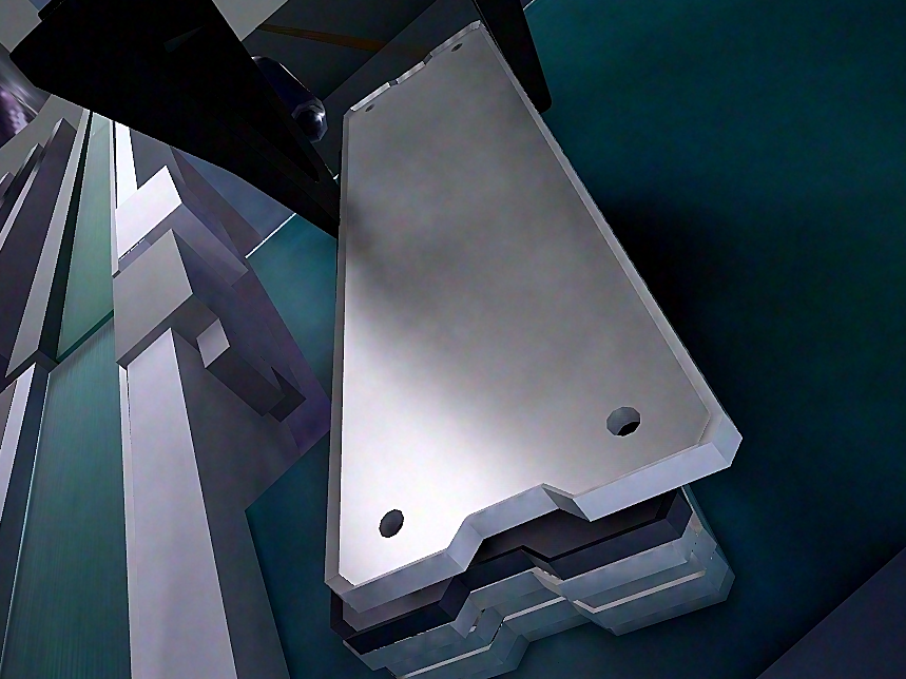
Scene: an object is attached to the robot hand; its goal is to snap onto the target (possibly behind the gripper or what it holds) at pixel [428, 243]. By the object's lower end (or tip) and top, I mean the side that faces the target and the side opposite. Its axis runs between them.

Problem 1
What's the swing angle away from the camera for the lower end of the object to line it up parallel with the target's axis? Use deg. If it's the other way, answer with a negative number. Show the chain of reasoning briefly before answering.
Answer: If it were straight, the object would be seen about 62° from end-on
It's seen about 63° from end-on
Its top leans 63 - 62 = 1° away from the camera, so its lower end points towards the camera
So: 1

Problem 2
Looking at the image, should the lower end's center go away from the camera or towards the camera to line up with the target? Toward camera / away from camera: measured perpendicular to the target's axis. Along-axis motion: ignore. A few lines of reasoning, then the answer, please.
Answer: Lower end at (444, 200), target at (428, 243)
Gap along the axis ≈ 8.6 mm
Pushed straight on, it lands at (464, 228)
Its miss has a component of 9.5 px towards the camera
Scale that way ≈ 2.25 px/mm
Offset = 9.5 / 2.25 = 4.2 mm
So: Away

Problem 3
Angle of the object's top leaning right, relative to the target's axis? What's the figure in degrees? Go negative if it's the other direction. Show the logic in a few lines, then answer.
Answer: Lower end at (444, 200)
10 mm back along its center line: (419, 166)
If it were straight, that would be at (420, 166)
The difference has a component of 0.4 px left
At about 4.81 px/mm, that's 0.4 / 4.81 = 0.1 mm
Its top leans asin(0.1 / 10) = 1° that way, so its lower end points right
So: -1
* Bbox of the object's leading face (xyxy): [342, 29, 754, 619]
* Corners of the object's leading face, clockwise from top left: (350, 123), (486, 29), (754, 456), (342, 619)
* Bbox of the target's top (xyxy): [331, 64, 694, 653]
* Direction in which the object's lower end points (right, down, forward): [0.58, 0.67, 0.47]
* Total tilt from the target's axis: 1°
